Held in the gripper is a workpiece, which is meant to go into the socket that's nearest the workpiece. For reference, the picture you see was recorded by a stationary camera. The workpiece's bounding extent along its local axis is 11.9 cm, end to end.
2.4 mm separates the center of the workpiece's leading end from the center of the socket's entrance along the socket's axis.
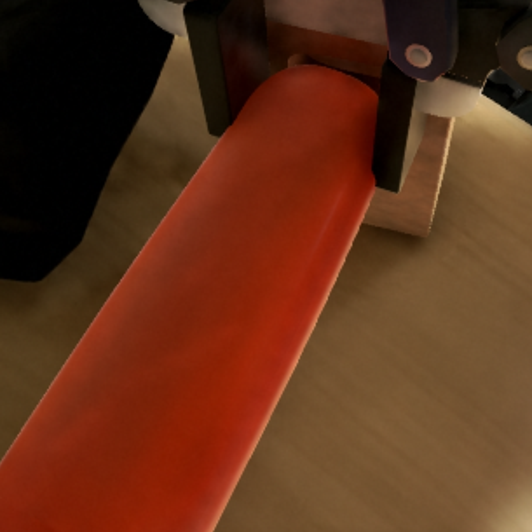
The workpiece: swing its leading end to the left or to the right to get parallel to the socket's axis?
Left
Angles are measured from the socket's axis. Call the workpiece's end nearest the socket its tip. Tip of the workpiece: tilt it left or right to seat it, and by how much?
Left by 10°
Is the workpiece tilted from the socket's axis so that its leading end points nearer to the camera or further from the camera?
Nearer
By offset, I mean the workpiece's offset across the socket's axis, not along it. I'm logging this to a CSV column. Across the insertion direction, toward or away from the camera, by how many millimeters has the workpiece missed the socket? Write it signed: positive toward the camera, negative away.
3.1
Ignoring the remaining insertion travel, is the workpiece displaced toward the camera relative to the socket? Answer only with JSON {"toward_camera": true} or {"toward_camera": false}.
{"toward_camera": true}
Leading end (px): (346, 82)
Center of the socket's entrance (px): (354, 84)
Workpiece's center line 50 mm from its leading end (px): (247, 254)
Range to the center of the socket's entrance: 16.7 cm
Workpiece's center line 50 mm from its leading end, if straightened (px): (284, 262)
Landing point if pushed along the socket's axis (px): (348, 74)
